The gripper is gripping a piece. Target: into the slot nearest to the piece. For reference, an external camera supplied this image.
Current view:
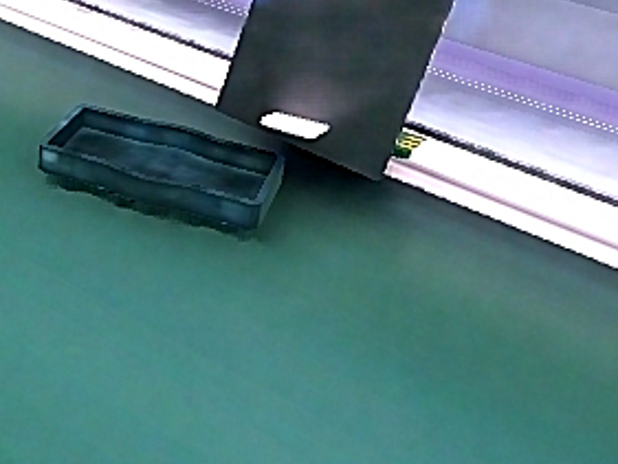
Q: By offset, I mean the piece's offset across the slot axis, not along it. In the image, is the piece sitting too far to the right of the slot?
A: Yes

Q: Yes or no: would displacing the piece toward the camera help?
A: Yes

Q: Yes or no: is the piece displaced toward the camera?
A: No

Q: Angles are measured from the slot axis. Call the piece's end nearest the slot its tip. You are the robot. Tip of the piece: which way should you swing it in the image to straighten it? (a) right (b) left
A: a

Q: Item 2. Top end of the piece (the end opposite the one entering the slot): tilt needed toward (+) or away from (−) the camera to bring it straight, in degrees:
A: 13°

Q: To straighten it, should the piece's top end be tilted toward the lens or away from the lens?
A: Toward the lens, 13 degrees.
